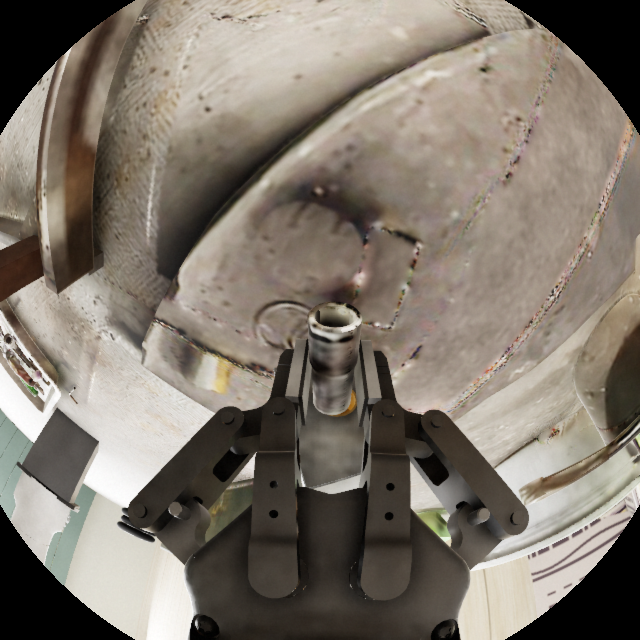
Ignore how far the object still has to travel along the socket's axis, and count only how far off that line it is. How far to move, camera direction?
5.0 mm away from the camera.
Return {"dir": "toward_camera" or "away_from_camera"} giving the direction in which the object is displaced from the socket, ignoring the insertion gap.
{"dir": "toward_camera"}
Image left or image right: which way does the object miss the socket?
Image left
